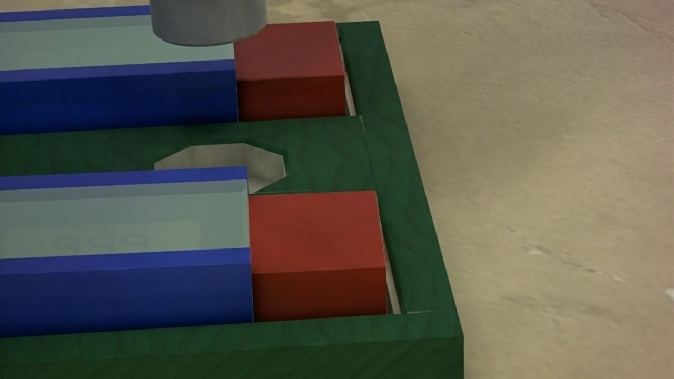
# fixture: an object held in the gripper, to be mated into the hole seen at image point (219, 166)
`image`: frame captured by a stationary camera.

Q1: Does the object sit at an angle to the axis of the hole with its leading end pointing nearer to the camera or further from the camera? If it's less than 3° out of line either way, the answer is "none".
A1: none
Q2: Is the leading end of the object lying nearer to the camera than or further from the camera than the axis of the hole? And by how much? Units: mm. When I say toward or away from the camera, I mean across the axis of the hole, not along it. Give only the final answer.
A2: further, 11.0 mm
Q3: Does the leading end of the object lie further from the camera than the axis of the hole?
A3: yes
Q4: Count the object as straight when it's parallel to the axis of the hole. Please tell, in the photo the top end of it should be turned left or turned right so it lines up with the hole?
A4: right
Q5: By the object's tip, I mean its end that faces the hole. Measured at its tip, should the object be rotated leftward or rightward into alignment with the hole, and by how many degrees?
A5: Leftward, 3°
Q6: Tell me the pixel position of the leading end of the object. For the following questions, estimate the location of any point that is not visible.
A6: [211, 27]
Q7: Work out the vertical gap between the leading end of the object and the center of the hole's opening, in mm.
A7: 29.0 mm
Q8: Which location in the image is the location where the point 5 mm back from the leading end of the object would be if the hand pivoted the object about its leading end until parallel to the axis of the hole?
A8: [210, 6]
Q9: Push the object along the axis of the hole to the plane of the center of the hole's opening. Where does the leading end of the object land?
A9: [217, 146]
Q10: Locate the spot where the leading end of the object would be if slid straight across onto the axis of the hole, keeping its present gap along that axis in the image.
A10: [213, 45]
